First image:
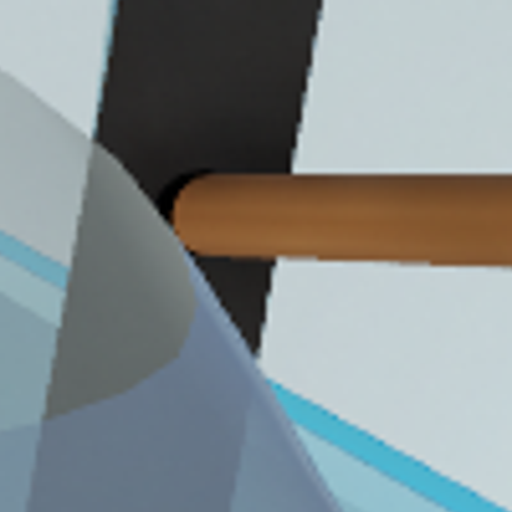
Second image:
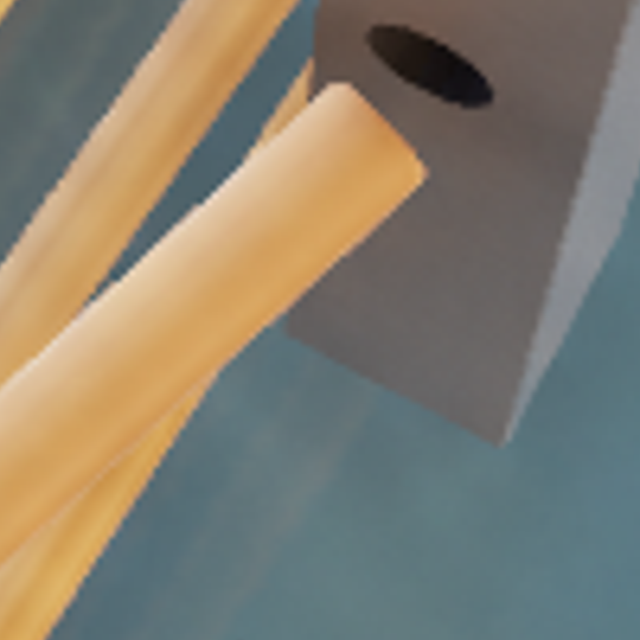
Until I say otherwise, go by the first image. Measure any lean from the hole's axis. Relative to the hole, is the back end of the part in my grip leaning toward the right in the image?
Yes
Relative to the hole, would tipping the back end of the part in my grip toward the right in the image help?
No
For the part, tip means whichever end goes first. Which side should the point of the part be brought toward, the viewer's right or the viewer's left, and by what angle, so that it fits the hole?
The viewer's right, 21°
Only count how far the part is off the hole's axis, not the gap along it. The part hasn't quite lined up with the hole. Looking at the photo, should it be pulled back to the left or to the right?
It should be pulled back to the left.
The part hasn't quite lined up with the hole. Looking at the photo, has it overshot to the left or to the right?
It has overshot to the right.
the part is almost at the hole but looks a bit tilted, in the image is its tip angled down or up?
its tip is angled down.
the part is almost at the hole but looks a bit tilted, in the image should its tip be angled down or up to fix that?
its tip should be angled up.
